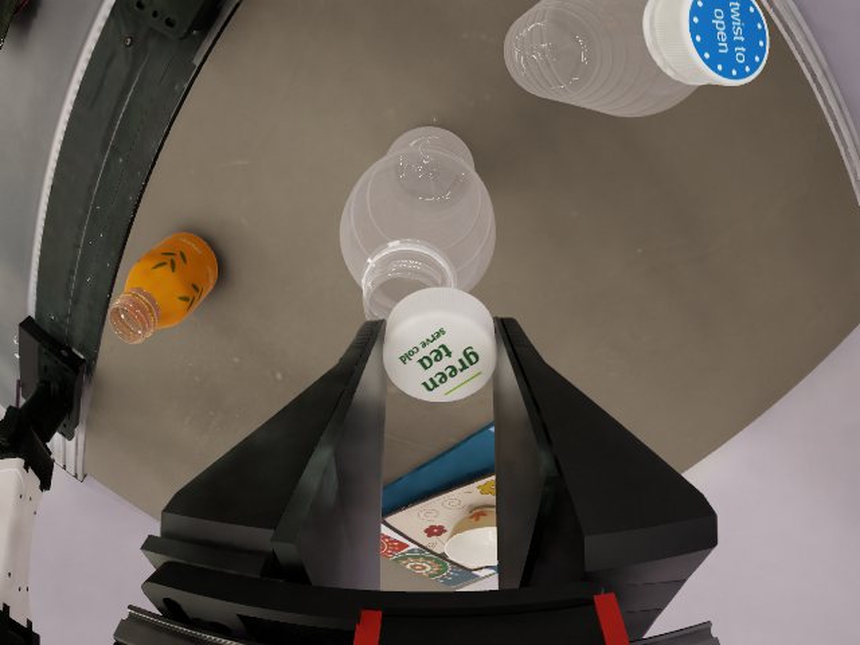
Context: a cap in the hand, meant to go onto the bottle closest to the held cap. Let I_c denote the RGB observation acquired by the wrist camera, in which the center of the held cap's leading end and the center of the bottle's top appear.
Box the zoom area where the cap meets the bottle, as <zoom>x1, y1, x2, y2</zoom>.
<zoom>350, 220, 580, 450</zoom>
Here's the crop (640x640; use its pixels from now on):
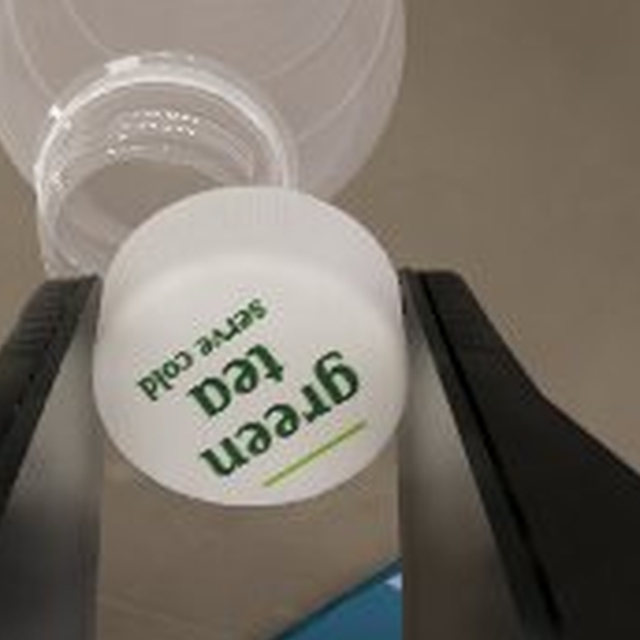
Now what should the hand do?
Move the cap 11 mm left. Then guide it straight on.
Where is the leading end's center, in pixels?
(251, 318)
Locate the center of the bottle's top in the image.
(152, 248)
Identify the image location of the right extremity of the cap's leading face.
(399, 331)
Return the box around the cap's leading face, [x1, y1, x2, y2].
[101, 184, 401, 434]
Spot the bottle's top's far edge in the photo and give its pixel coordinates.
(146, 342)
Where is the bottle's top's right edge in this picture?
(267, 259)
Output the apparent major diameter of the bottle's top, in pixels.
229
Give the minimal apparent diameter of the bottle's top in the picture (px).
194
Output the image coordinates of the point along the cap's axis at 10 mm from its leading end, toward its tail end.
(250, 379)
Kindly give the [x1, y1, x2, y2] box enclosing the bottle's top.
[40, 145, 265, 340]
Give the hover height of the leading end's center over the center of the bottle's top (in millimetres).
11
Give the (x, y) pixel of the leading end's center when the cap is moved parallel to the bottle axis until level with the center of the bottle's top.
(252, 261)
